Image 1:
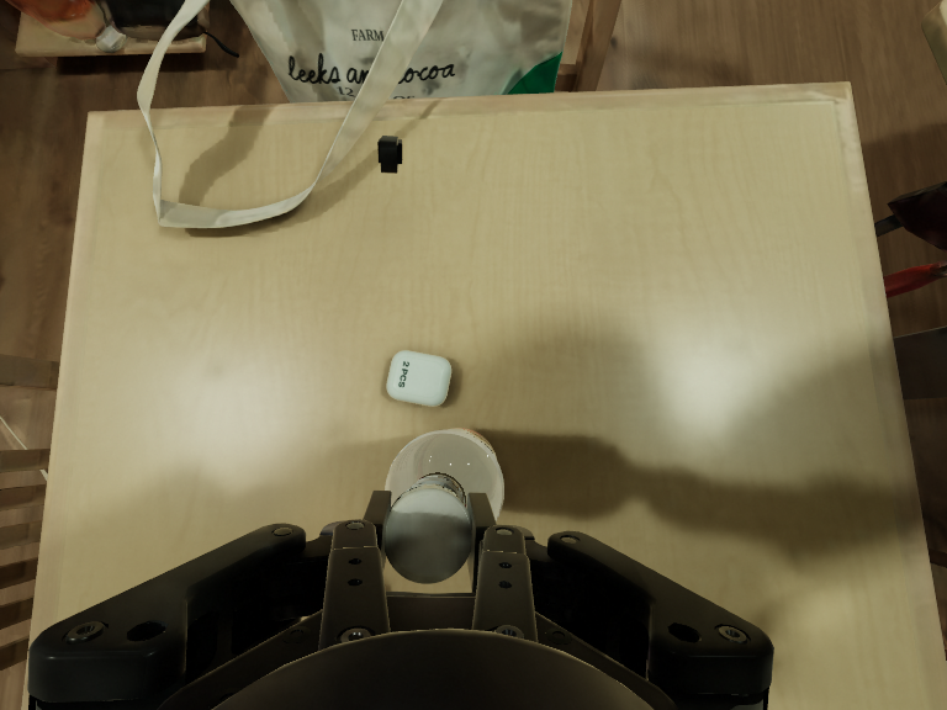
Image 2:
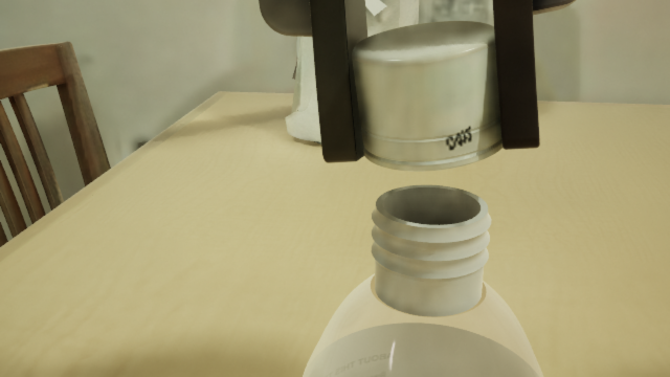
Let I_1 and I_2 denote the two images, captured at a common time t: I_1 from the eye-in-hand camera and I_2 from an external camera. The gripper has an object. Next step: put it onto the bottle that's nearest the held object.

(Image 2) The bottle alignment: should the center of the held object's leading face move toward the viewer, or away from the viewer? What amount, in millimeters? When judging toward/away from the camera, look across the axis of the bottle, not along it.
3.3 mm toward

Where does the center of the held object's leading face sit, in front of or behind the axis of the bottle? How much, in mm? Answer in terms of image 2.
3.3 mm behind

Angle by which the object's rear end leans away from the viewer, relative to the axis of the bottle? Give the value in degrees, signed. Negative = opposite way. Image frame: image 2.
-4

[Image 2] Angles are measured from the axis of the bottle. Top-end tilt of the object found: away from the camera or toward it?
The top end is tilted 4° toward the camera.

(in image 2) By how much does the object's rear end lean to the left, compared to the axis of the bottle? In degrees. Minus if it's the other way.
8

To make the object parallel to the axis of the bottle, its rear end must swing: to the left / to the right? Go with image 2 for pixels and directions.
right

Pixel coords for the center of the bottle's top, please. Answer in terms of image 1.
[432, 510]

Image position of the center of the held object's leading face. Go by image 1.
[428, 526]

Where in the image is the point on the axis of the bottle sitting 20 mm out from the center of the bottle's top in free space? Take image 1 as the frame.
[426, 520]

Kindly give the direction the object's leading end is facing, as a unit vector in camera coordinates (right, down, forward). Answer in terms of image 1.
[-0.11, 0.23, 0.97]

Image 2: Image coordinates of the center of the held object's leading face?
[434, 141]

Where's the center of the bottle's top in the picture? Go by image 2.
[431, 204]

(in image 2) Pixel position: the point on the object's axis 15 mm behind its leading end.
[427, 76]

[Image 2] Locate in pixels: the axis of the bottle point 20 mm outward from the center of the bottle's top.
[435, 118]

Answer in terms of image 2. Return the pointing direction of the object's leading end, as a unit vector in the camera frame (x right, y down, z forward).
[0.15, 0.90, 0.41]

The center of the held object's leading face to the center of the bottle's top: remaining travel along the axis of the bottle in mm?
13.7 mm

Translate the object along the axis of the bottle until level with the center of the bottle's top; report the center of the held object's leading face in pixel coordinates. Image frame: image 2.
[432, 199]

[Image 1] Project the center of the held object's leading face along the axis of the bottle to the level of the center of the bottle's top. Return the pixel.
[432, 519]
